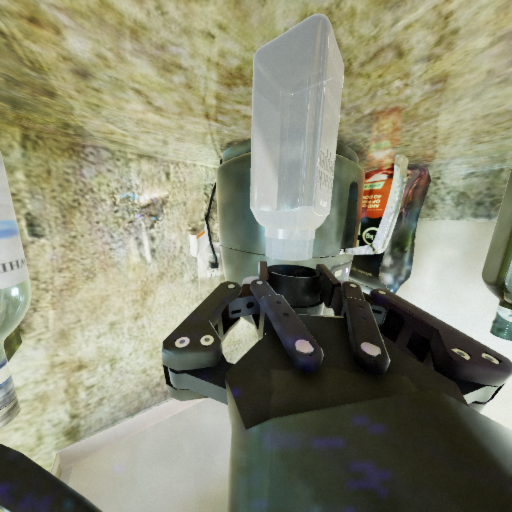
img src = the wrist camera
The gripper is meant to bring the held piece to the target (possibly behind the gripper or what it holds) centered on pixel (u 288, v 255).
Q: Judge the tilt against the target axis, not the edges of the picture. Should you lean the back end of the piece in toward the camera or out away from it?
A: away
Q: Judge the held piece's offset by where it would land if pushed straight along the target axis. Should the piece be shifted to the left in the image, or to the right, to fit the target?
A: It should be shifted to the left.
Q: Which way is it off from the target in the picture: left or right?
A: Right
